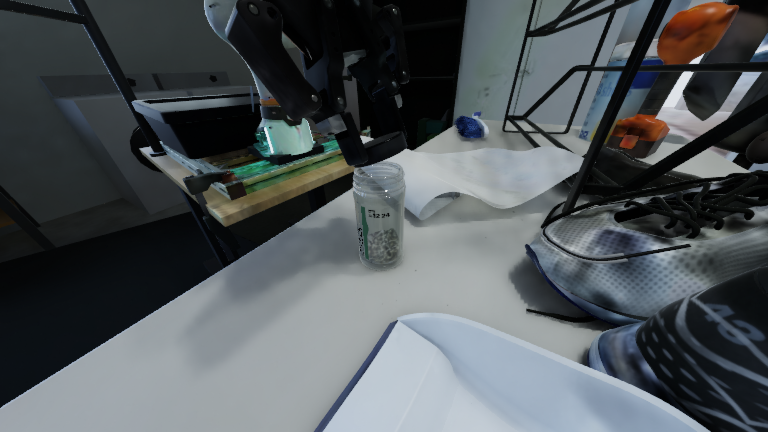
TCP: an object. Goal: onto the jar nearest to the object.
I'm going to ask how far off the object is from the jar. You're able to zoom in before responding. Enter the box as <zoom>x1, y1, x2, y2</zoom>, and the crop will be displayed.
<zoom>330, 120, 430, 220</zoom>
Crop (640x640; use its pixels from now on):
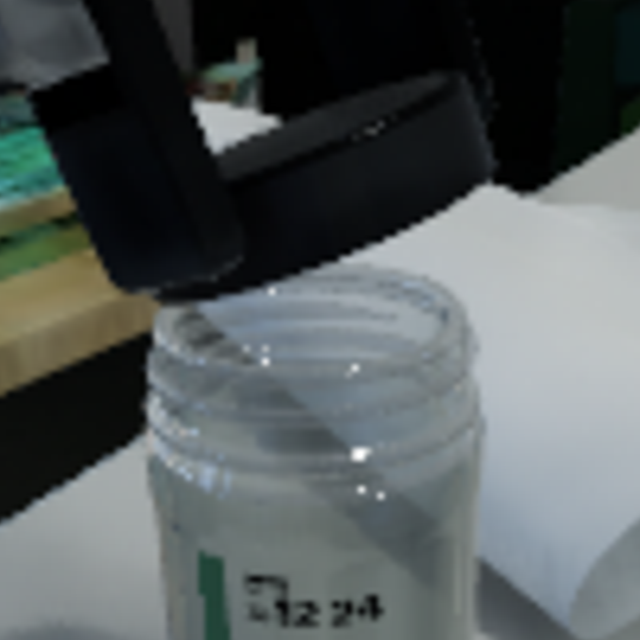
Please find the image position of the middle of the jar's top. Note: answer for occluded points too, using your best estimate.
(309, 311)
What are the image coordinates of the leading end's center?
(321, 231)
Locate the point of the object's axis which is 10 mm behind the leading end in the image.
(295, 160)
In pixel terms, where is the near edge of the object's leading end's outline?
(314, 270)
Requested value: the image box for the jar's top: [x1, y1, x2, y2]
[152, 259, 468, 373]
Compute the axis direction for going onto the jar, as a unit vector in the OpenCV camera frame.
[0.02, 0.85, 0.53]
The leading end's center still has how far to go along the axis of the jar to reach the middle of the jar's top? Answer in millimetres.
8.8 mm
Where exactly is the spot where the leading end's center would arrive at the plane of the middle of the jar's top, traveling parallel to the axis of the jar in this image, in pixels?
(323, 293)
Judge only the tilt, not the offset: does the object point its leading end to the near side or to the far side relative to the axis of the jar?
Near side
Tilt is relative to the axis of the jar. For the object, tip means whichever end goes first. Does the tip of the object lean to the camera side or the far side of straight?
It leans to the camera side, by 8°.
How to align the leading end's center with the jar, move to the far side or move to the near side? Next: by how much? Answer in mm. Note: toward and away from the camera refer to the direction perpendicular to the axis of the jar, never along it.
Can't tell exactly from this view: somewhere between 14.0 mm to the near side and 3.0 mm to the near side. I'd look again from closer, or from another side.
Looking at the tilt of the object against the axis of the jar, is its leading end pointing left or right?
Right
